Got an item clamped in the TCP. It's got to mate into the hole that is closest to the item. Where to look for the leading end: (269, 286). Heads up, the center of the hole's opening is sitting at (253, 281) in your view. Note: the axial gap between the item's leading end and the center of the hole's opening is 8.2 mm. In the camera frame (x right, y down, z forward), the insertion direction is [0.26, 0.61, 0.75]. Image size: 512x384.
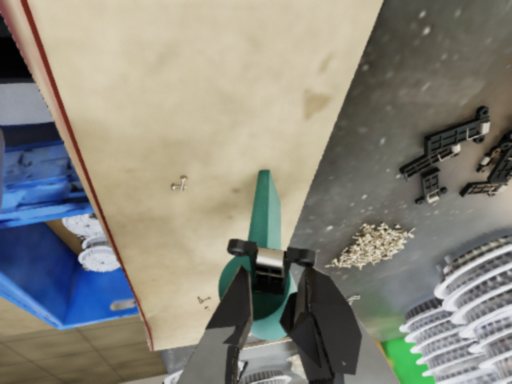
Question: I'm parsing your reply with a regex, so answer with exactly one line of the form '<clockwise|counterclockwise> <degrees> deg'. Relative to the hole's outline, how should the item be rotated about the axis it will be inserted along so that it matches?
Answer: counterclockwise 6 deg
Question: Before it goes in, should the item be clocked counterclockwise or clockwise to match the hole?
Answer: counterclockwise
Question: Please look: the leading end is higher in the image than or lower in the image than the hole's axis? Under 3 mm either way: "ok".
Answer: lower
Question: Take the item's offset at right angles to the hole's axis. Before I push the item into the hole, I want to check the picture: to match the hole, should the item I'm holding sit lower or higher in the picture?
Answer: higher
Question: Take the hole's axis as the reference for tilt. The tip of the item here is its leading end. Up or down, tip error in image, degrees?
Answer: Up 9°
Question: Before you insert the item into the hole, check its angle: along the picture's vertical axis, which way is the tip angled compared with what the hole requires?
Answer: Up
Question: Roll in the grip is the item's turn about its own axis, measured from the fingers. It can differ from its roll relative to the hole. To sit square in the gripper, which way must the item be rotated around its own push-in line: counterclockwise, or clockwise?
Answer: It must be rotated counterclockwise, by 8 degrees.
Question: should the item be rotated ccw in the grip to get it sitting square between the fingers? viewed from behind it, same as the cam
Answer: yes
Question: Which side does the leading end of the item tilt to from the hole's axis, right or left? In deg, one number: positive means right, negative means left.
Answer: -13
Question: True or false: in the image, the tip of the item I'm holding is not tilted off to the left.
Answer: False
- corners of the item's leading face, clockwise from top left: (255, 276), (285, 281), (283, 296), (252, 291)
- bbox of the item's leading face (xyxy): [252, 276, 285, 296]
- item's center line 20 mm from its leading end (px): (269, 276)
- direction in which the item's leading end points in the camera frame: [0.03, 0.50, 0.87]
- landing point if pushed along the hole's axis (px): (272, 292)
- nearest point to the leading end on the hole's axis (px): (249, 275)
